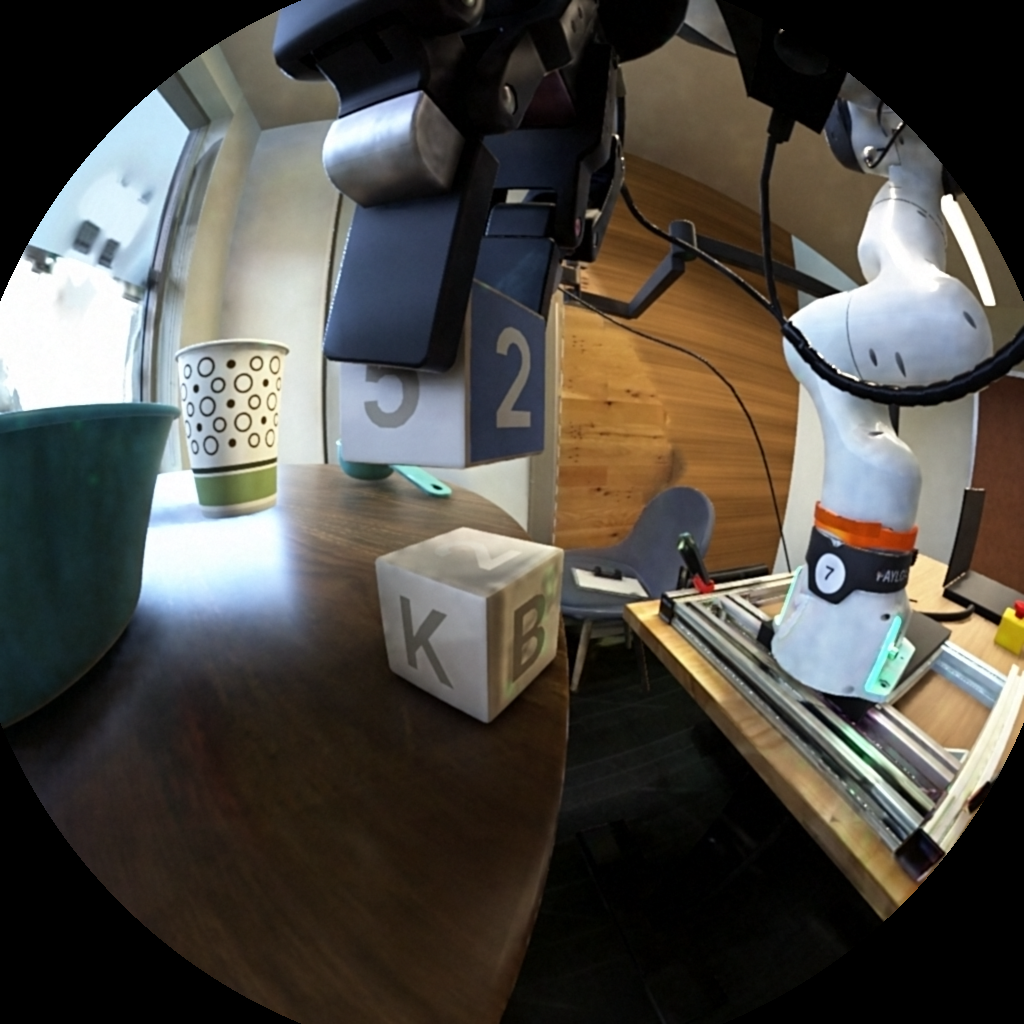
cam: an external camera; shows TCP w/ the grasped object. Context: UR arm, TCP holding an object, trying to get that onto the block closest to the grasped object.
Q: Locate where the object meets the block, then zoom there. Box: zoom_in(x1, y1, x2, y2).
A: zoom_in(310, 330, 680, 700)
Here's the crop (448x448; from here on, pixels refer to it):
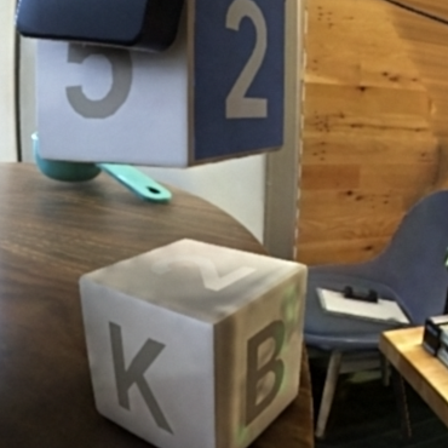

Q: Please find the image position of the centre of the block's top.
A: (196, 269)

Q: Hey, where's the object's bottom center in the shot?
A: (164, 154)

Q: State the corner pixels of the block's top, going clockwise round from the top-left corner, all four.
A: (75, 274), (185, 236), (310, 263), (214, 324)

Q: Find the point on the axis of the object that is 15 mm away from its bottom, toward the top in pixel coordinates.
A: (164, 61)

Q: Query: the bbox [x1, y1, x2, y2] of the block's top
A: [75, 236, 310, 324]

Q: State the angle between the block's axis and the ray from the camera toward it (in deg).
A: 70°

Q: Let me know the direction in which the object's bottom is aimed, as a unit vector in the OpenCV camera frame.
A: [-0.01, 0.97, 0.24]

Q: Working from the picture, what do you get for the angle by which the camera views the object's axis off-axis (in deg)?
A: 84°

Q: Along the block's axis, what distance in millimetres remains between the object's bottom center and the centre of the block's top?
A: 20.1 mm

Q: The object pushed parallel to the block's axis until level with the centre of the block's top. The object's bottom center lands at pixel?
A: (167, 271)

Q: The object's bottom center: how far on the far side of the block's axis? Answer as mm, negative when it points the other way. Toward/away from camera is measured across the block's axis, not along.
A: -0.7

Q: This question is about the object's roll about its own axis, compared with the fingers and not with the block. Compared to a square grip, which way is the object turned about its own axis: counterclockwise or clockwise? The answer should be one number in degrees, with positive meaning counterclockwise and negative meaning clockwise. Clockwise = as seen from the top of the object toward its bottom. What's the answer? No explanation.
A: -7

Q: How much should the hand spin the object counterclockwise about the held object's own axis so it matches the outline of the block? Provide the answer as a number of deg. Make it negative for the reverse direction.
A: -5

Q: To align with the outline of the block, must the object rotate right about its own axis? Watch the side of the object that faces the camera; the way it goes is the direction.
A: No
